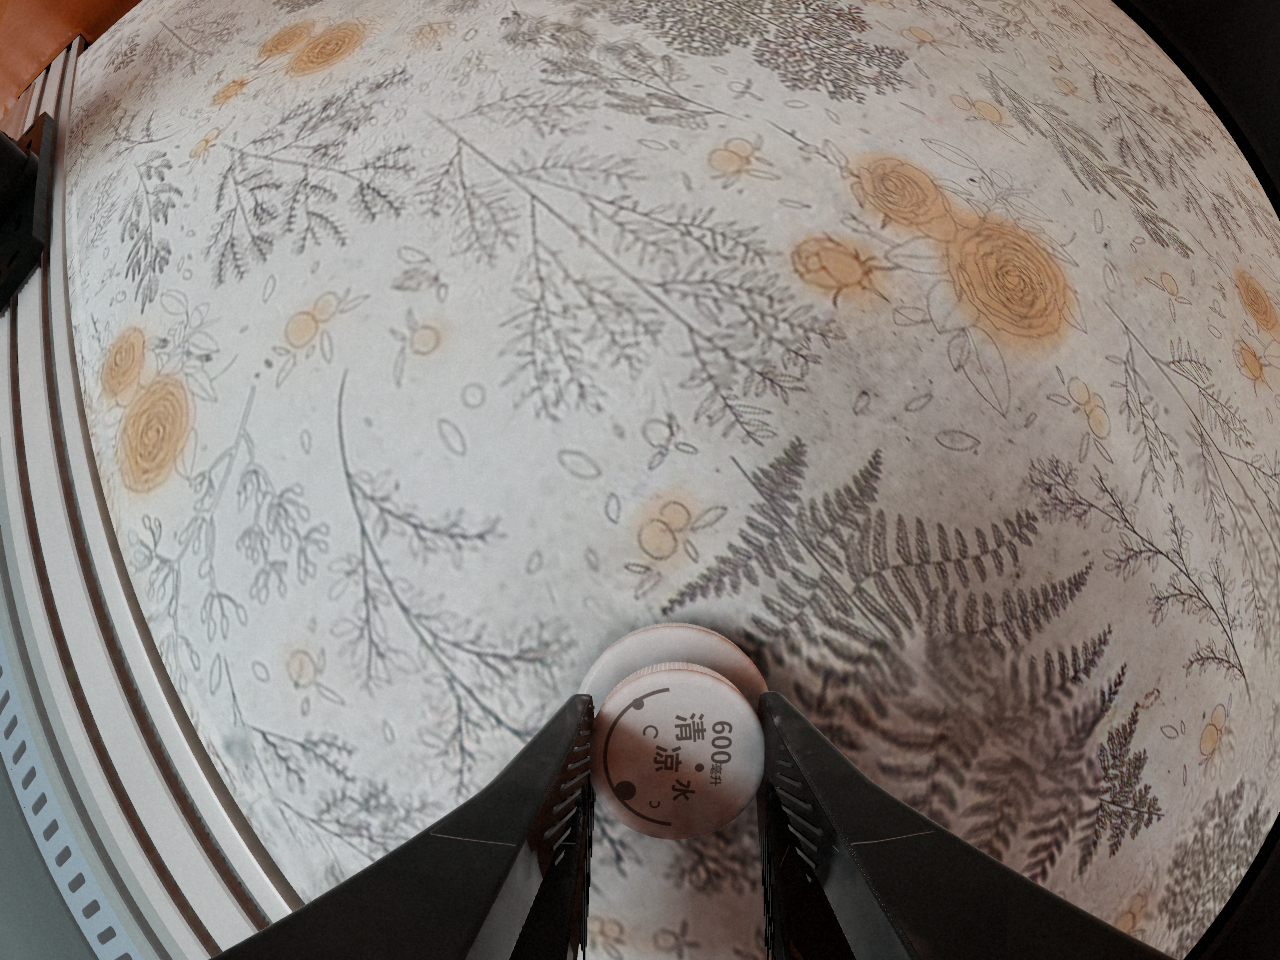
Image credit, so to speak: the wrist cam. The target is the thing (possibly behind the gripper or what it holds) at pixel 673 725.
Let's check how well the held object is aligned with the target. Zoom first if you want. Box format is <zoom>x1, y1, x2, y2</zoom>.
<zoom>490, 590, 830, 930</zoom>
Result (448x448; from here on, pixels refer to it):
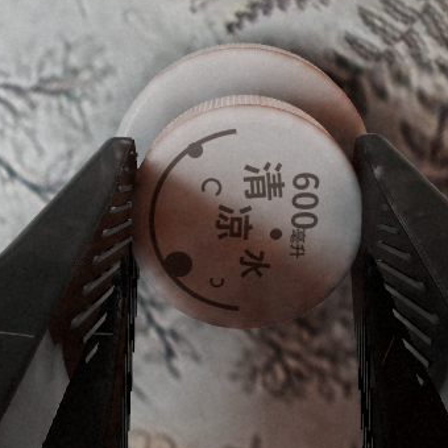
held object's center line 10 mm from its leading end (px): (245, 213)
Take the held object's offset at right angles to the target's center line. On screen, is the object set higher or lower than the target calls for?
lower
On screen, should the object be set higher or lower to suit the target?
higher
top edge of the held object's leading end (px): (243, 94)
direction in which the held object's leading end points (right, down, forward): [0.04, 0.26, 0.96]
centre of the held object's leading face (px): (243, 199)
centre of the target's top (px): (241, 179)
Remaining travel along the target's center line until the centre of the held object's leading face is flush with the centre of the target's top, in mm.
Unclear when looking along the axis: about 1 to 14 mm. A side view would help.
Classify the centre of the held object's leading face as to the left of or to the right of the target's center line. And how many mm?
0.3 mm right
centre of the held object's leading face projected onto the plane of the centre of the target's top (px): (243, 191)
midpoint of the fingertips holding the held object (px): (245, 173)
